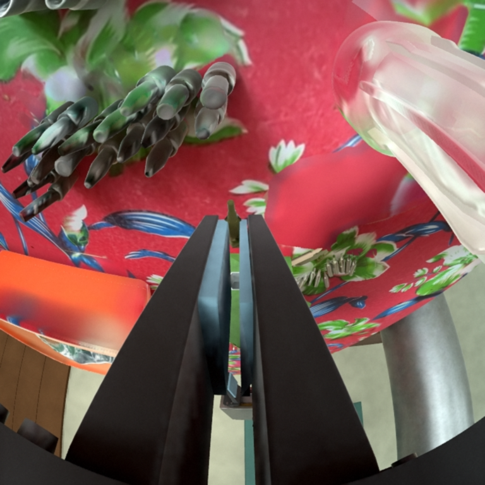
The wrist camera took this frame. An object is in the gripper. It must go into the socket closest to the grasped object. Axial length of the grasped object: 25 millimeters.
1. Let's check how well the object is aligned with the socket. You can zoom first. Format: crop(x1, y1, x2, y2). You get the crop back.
crop(190, 180, 330, 320)
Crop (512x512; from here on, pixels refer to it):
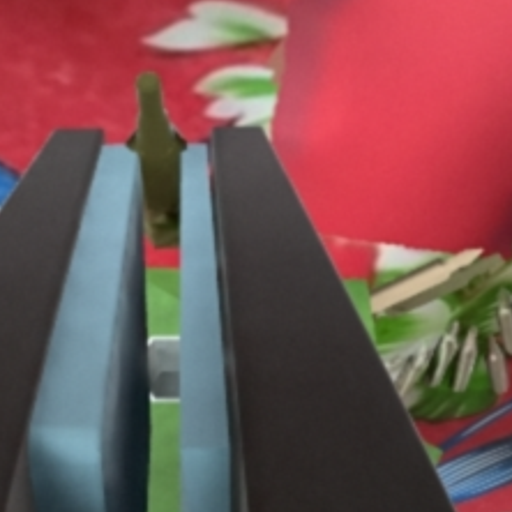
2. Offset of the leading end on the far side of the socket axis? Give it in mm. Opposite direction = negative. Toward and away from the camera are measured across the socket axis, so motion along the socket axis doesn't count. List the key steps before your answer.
Leading end at [167, 232], socket at [174, 368]
Gap along the axis ≈ 33.5 mm
Pushed straight in, it lands at [183, 342]
Its miss has a component of 24.4 px away from the camera
Scale that way ≈ 7.37 px/mm
Offset = 24.4 / 7.37 = 3.3 mm
Answer: 3.3
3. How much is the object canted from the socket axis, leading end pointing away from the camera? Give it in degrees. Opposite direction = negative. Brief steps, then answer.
If it were straight, the object would be seen about 26° from end-on
It's seen about 25° from end-on
Its rear end leans 26 - 25 = 1° towards the camera, so its leading end points away from the camera
Answer: 1
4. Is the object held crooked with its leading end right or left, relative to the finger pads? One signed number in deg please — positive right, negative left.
2
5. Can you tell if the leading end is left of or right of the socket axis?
right
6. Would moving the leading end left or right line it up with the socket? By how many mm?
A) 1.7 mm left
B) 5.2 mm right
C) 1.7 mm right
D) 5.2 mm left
A
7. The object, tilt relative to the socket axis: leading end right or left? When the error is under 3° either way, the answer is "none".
none
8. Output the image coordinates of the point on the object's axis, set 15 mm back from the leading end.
[157, 152]
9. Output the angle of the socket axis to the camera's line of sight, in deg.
17
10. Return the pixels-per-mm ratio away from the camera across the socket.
7.4
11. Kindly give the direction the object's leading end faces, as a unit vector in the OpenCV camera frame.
[0.03, 0.42, 0.90]
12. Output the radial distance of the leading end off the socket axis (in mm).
3.7
